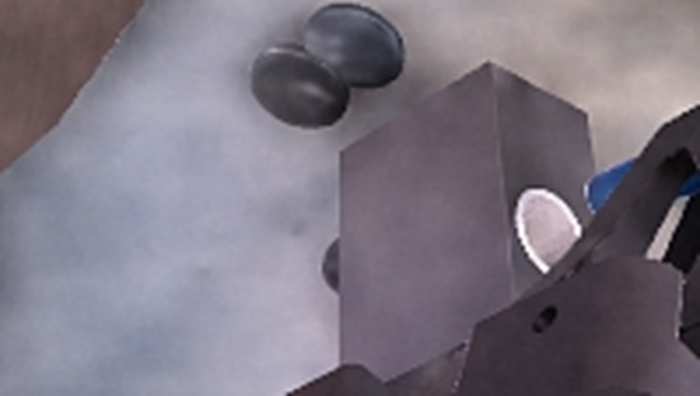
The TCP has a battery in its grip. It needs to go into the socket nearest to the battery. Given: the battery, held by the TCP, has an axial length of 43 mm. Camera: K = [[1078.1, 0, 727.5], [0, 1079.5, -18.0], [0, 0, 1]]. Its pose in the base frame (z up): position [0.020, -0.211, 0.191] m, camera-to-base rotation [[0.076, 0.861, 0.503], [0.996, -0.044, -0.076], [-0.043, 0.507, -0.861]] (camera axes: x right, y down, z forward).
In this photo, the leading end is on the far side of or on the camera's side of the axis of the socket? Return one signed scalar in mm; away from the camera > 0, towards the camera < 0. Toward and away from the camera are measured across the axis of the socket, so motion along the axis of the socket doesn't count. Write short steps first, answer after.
Leading end at (603, 199), socket at (551, 233)
Gap along the axis ≈ 14.1 mm
Pushed straight in, it lands at (545, 229)
Its miss has a component of 4.0 px towards the camera
Scale that way ≈ 2.95 px/mm
Offset = 4.0 / 2.95 = 1.4 mm
So: -1.4

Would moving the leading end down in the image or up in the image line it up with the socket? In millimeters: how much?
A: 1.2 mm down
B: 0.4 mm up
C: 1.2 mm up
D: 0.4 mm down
A

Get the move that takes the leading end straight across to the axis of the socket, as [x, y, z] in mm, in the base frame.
[1.5, 0.9, -0.5]

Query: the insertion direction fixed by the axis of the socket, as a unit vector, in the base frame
[0.51, -0.86, 0.00]

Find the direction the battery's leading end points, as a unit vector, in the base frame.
[0.50, -0.85, -0.17]

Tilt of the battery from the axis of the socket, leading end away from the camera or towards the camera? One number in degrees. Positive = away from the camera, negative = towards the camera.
8
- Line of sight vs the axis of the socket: 57°
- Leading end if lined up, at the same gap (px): (609, 203)
